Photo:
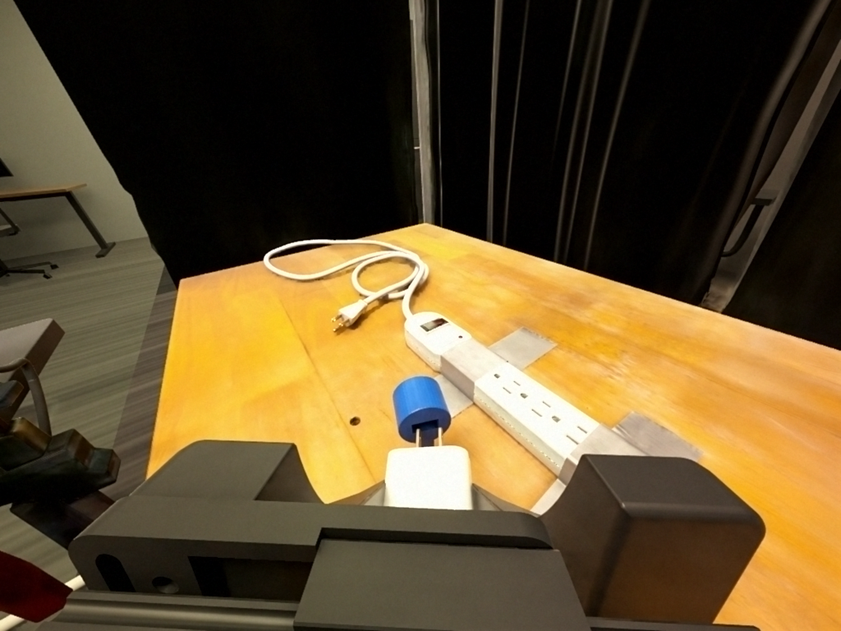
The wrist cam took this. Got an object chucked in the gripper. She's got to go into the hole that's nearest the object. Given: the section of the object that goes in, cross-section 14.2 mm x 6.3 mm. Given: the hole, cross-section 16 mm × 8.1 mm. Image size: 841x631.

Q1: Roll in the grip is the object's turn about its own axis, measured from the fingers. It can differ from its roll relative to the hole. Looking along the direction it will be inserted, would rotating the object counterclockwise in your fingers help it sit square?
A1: No
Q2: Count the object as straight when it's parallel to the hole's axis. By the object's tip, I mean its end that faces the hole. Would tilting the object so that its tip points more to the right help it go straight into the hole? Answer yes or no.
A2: no
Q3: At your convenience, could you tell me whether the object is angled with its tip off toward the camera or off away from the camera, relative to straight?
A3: Toward
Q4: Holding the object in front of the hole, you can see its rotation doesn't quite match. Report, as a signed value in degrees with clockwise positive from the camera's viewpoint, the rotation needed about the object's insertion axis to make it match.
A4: +11 degrees
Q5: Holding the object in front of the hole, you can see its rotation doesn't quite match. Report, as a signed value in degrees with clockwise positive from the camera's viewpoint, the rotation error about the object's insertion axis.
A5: -11 degrees
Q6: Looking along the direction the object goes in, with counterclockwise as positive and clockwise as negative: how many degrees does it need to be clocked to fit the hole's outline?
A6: -11°
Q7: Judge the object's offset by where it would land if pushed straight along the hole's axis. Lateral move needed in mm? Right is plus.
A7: -2.0 mm
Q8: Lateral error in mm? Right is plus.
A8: 2.0 mm
